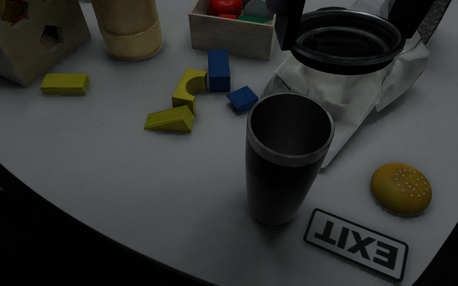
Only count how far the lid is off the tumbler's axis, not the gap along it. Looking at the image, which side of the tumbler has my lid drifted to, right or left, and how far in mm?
Right, 20.0 mm

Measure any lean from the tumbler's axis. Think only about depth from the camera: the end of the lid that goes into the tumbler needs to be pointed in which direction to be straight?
Away from the camera

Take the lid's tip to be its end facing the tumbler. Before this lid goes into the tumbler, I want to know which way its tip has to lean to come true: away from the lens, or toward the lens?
Away from the lens

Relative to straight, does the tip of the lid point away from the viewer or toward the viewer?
toward

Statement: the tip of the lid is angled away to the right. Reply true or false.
true

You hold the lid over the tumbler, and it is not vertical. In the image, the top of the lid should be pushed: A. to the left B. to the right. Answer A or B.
B

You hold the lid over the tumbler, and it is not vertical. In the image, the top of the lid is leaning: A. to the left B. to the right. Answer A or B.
A
